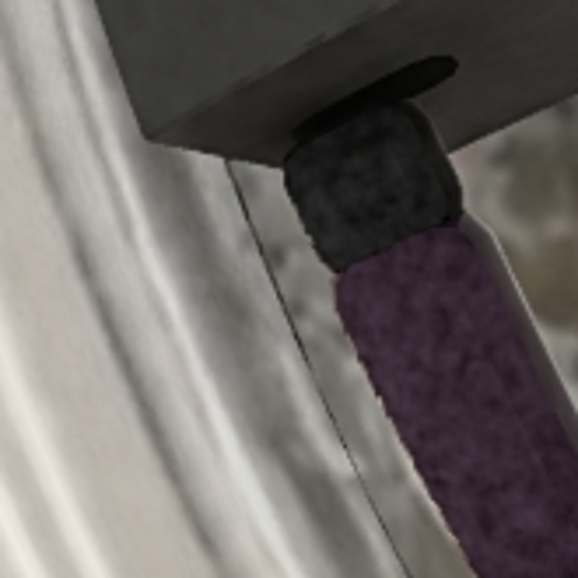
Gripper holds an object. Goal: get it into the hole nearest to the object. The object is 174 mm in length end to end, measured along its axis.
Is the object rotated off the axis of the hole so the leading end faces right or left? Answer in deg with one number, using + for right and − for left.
0
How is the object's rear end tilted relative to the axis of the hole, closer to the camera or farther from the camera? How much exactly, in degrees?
farther, 7°
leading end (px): (343, 119)
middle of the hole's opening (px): (375, 100)
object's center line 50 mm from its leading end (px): (530, 506)
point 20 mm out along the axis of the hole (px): (446, 257)
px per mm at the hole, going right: 8.7
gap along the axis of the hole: 0.9 mm
